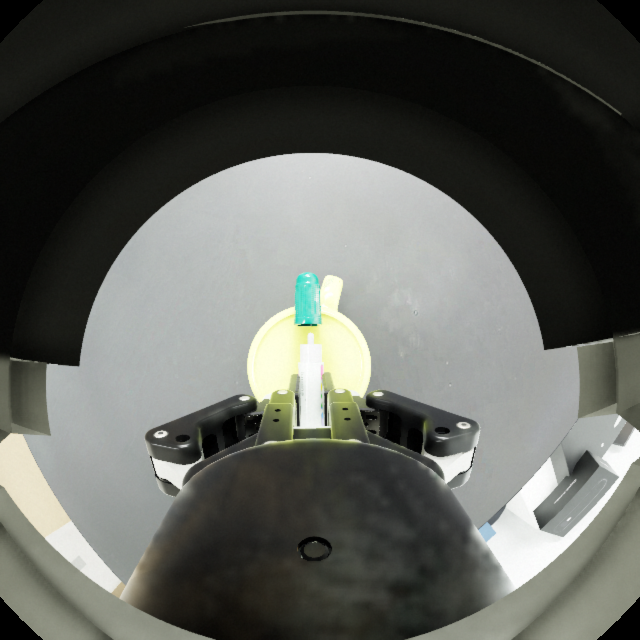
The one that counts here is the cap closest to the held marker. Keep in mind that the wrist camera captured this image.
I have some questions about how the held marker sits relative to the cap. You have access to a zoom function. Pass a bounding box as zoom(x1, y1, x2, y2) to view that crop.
zoom(250, 290, 370, 410)
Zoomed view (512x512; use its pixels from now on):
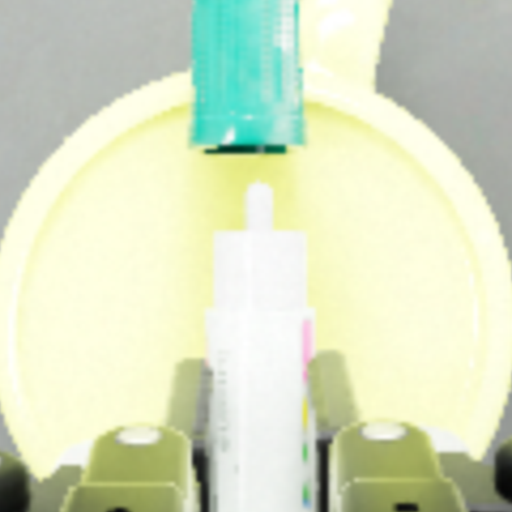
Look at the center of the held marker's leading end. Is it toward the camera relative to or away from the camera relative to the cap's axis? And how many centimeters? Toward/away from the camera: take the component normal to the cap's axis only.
Can't tell exactly from this view: somewhere between 2.6 cm toward and 0.2 cm away. A closer look or another angle would help.
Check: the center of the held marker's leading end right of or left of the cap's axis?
right
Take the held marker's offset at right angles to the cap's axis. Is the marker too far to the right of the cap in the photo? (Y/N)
Y
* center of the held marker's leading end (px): (259, 182)
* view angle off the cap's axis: 85°
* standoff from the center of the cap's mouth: 0.5 cm
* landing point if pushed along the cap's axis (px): (258, 149)
